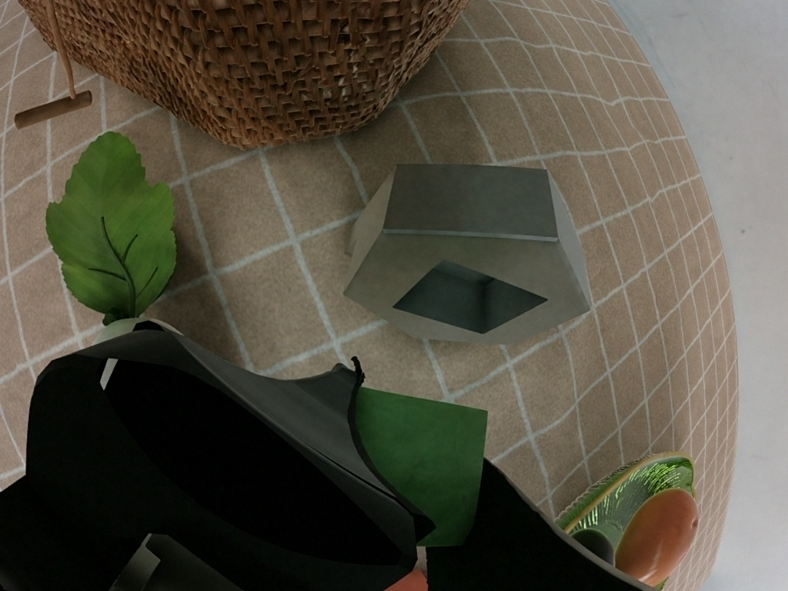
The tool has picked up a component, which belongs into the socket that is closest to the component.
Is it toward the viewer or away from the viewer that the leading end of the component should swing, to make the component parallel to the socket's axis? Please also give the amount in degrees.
0°

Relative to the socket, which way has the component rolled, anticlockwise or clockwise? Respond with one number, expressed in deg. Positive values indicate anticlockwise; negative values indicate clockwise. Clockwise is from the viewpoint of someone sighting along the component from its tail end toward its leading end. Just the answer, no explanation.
0

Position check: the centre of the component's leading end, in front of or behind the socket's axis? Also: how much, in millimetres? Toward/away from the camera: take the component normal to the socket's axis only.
6 mm in front

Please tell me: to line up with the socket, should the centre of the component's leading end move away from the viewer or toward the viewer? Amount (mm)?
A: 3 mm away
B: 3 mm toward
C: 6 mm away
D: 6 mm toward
C

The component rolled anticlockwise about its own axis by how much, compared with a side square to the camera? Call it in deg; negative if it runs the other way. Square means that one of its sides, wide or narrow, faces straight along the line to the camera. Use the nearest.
-20

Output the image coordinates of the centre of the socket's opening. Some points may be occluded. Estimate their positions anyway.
(466, 303)

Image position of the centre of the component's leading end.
(397, 402)

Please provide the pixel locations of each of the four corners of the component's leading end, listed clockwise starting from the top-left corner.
(322, 394), (348, 378), (489, 407), (428, 416)

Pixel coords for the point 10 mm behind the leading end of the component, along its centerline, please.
(391, 439)

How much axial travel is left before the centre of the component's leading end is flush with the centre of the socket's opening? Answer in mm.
34 mm

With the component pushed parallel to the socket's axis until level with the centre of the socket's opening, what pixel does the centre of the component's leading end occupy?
(413, 289)

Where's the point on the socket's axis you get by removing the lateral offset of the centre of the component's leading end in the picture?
(457, 412)
